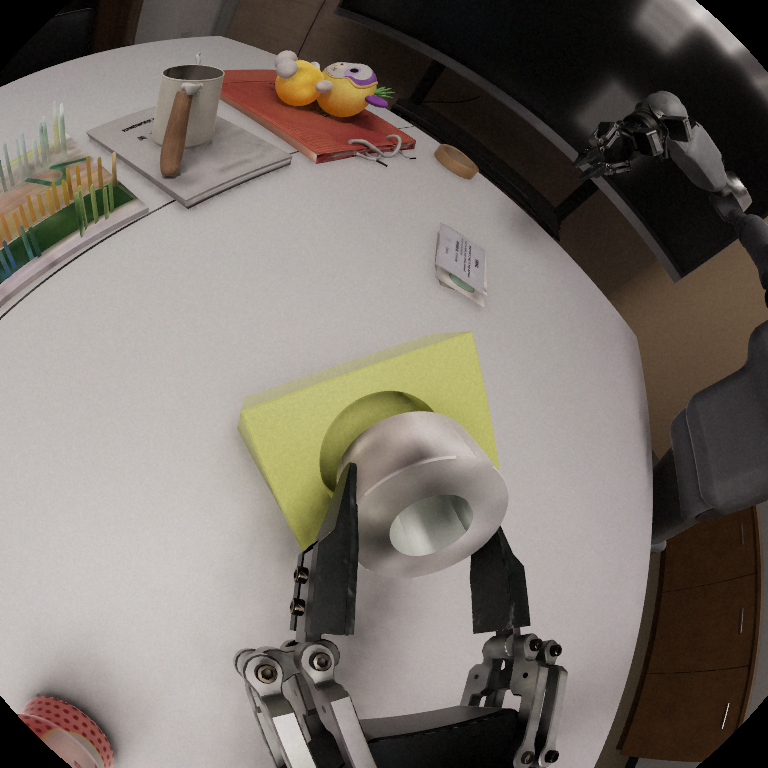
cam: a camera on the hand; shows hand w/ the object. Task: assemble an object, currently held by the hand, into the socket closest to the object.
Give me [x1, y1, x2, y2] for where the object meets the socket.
[240, 370, 540, 670]
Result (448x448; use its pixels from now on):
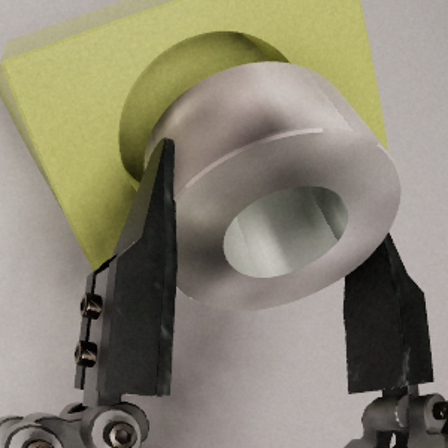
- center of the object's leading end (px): [251, 156]
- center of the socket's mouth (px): [219, 131]
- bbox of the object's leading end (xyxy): [144, 60, 350, 231]
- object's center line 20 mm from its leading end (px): [272, 201]
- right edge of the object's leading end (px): [347, 148]
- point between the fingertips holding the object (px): [271, 166]
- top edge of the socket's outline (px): [219, 30]
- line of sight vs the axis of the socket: 28 degrees
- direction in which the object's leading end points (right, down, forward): [-0.21, -0.38, 0.90]
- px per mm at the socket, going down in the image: 3.0
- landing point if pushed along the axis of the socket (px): [231, 140]
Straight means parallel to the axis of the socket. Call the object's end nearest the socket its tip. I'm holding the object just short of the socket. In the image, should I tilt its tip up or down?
Down
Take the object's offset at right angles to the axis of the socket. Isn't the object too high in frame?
No
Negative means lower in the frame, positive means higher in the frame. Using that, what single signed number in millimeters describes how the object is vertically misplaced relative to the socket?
-3.3 mm
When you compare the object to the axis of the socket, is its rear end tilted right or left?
left
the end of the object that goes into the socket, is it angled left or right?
right
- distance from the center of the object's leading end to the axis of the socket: 5.3 mm
